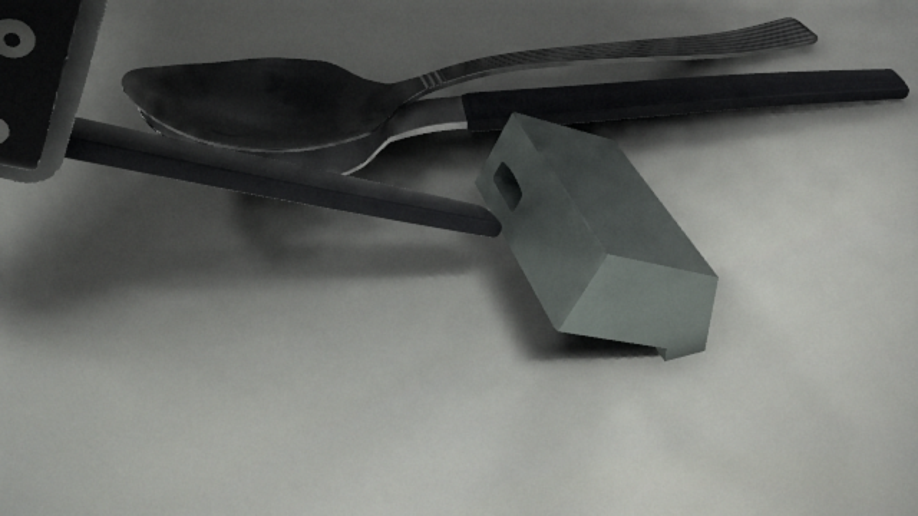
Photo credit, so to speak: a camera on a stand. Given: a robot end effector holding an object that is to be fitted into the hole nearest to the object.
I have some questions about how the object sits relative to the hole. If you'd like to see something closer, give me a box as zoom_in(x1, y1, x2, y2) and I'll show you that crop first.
zoom_in(340, 100, 590, 350)
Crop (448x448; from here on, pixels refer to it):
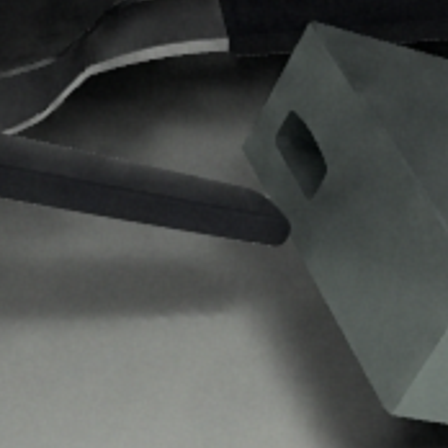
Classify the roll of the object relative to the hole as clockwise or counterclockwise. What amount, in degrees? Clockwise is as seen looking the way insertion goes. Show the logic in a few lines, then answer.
Across its leading end, its midline runs from (269, 233) to (281, 202)
Matched to the hole, that would run from (267, 231) to (282, 205)
So it's rolled about 14° counterclockwise
=> 14° counterclockwise
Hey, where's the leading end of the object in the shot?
(275, 218)
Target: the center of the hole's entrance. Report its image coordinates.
(301, 152)
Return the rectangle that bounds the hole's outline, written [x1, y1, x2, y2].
[275, 111, 327, 199]
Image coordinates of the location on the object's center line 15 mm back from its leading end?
(155, 193)
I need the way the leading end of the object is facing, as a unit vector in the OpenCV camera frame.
[0.85, 0.16, 0.50]
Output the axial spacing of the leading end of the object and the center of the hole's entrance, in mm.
0.9
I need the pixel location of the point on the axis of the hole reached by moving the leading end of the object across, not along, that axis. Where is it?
(294, 151)
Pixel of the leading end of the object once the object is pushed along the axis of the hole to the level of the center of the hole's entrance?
(282, 219)
